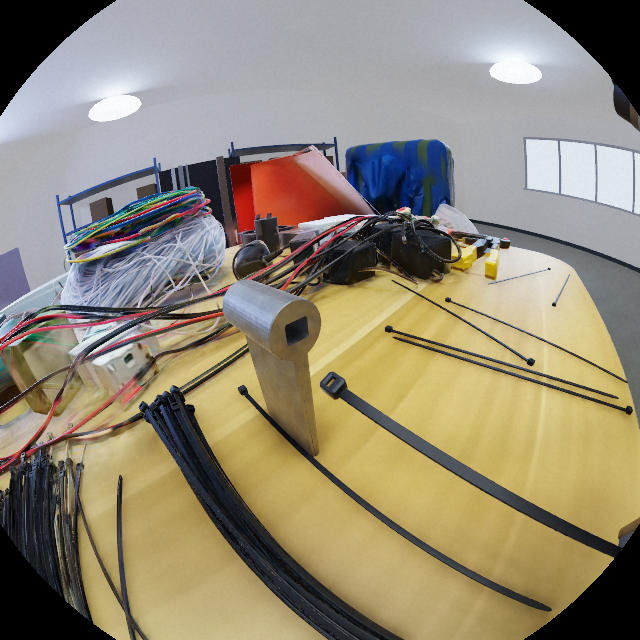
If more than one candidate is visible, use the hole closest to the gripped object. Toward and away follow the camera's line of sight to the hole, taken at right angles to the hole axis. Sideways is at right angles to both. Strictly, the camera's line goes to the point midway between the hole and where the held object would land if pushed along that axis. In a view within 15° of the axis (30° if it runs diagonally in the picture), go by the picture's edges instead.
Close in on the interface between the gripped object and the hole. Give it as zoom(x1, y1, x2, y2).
zoom(240, 260, 420, 440)
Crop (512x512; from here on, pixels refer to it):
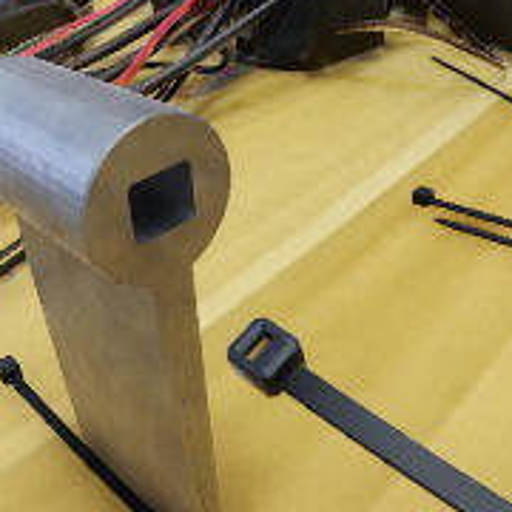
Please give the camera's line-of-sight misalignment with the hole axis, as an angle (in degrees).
43
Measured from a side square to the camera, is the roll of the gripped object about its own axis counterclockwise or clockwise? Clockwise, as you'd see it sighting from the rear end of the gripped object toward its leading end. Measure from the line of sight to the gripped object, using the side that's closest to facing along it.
clockwise
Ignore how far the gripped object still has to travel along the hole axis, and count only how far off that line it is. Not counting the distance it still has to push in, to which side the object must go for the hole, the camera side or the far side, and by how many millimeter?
To the far side, 2 mm.
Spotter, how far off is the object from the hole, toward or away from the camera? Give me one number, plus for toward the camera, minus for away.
+2 mm
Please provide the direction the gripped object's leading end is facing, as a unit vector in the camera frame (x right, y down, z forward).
[-0.70, -0.39, 0.60]
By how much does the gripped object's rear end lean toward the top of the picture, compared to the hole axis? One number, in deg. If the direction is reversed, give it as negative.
-4
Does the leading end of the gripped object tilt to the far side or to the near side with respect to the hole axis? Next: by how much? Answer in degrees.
7° to the near side
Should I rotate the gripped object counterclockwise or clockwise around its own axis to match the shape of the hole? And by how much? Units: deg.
21° clockwise
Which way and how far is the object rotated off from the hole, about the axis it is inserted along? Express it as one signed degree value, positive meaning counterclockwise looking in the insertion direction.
+21°
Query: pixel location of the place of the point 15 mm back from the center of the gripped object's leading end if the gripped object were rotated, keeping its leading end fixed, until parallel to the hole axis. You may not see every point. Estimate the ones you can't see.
(376, 421)
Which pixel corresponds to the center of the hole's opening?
(163, 202)
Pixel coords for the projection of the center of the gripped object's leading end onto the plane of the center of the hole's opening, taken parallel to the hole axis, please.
(114, 258)
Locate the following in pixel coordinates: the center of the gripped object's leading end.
(244, 341)
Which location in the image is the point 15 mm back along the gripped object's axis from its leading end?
(377, 433)
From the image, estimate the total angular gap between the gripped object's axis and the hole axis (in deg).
8
